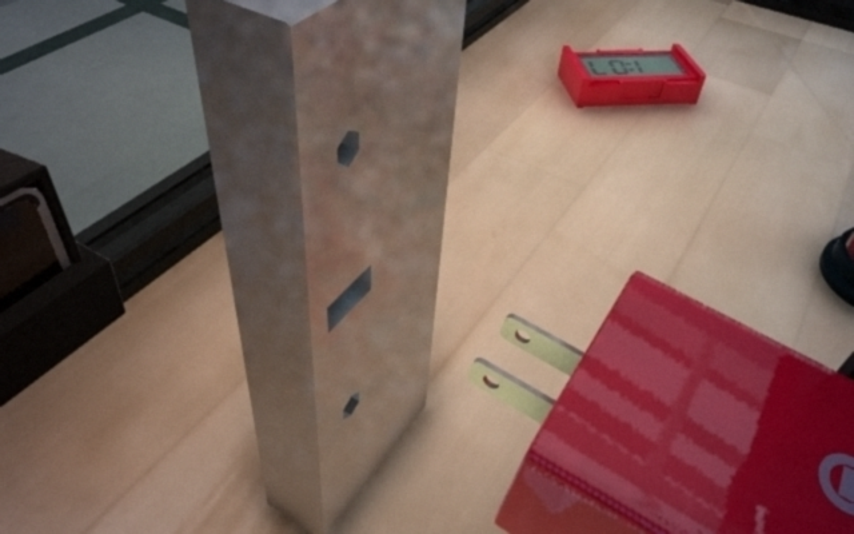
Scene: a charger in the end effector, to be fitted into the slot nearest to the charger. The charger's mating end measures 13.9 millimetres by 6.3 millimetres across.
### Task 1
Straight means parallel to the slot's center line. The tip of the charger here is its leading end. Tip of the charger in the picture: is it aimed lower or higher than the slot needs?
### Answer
higher

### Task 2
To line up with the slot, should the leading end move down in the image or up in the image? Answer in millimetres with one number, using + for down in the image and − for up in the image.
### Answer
3.5

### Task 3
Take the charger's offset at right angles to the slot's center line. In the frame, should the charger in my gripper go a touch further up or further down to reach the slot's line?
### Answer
down

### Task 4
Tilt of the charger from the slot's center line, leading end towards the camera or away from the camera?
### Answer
Towards

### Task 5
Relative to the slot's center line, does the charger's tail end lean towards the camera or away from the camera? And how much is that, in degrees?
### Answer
Away, 5 degrees

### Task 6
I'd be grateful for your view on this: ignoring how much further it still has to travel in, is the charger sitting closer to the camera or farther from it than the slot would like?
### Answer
closer

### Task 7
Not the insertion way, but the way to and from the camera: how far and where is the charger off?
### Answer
1.5 mm too close to the camera

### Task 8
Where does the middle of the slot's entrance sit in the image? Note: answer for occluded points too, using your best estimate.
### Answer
(350, 298)

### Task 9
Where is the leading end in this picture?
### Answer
(488, 344)

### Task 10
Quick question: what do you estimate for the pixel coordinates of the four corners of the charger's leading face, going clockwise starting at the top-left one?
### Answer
(509, 310), (501, 331), (466, 379), (473, 358)

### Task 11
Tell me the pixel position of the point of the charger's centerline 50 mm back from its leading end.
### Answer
(751, 495)

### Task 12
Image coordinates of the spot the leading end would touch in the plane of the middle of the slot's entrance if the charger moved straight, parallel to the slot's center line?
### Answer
(355, 280)
